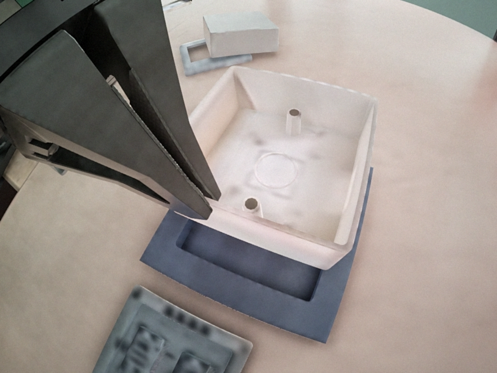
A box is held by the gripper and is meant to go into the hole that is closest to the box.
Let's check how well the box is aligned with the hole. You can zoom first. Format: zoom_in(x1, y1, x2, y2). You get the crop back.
zoom_in(130, 20, 430, 320)
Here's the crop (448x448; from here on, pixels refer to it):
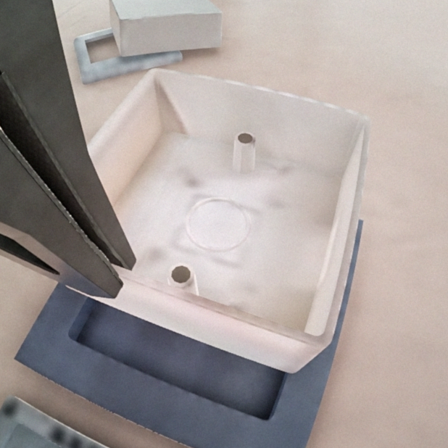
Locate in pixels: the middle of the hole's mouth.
(205, 284)
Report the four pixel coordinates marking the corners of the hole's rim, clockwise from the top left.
(155, 181), (328, 234), (270, 422), (65, 336)
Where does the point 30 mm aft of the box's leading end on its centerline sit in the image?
(217, 169)
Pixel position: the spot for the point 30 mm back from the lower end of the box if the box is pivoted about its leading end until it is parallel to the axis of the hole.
(219, 169)
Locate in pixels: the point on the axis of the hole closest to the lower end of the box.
(204, 247)
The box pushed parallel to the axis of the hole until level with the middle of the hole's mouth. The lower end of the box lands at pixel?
(216, 265)
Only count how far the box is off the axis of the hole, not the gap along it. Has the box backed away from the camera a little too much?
Yes
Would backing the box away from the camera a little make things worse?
Yes
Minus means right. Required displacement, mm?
5 mm
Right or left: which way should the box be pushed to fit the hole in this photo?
It should be pushed to the left.
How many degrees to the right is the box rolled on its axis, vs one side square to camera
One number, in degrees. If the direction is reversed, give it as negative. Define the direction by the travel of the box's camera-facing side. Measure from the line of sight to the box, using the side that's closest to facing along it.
-20
